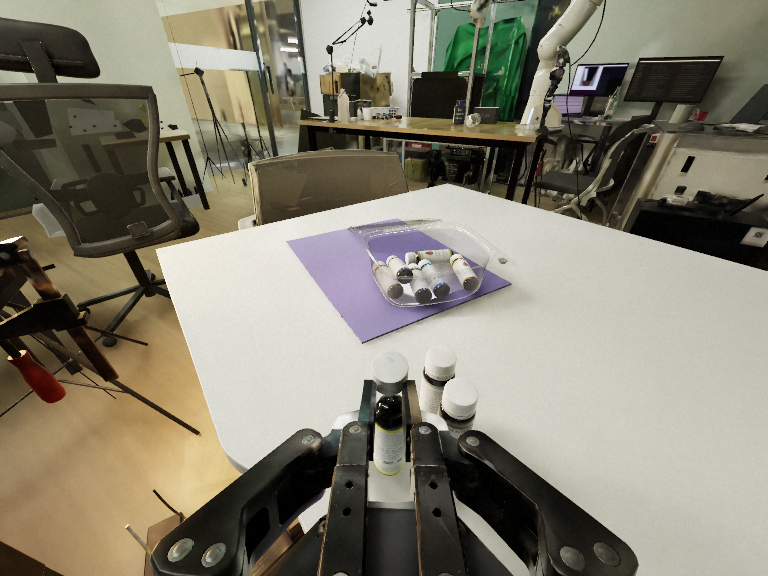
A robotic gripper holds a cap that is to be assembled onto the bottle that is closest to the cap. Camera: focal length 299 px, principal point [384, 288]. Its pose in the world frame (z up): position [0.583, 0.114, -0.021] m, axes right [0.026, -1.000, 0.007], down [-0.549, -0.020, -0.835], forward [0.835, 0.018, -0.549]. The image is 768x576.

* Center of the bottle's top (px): [391, 402]
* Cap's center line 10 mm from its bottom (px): [389, 369]
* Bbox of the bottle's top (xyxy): [378, 392, 404, 414]
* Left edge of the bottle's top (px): [378, 402]
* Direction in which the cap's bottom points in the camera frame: [-0.01, 0.72, 0.69]
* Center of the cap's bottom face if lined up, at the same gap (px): [392, 379]
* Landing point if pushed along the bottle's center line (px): [388, 401]
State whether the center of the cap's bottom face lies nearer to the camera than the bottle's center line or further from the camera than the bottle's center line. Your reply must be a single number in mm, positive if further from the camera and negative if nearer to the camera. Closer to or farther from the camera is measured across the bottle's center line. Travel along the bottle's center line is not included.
+0.7
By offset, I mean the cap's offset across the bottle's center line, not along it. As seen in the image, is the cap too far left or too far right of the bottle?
Too far left
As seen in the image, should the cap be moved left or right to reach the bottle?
Right
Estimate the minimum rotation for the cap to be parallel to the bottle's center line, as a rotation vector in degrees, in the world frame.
[0, 11, 0]
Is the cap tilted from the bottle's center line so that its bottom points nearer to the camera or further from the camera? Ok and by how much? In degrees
Further, 11°
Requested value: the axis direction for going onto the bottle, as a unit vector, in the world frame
[0.00, 0.00, -1.00]
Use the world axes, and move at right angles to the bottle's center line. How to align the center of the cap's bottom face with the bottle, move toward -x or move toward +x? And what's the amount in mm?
-x, 0.8 mm
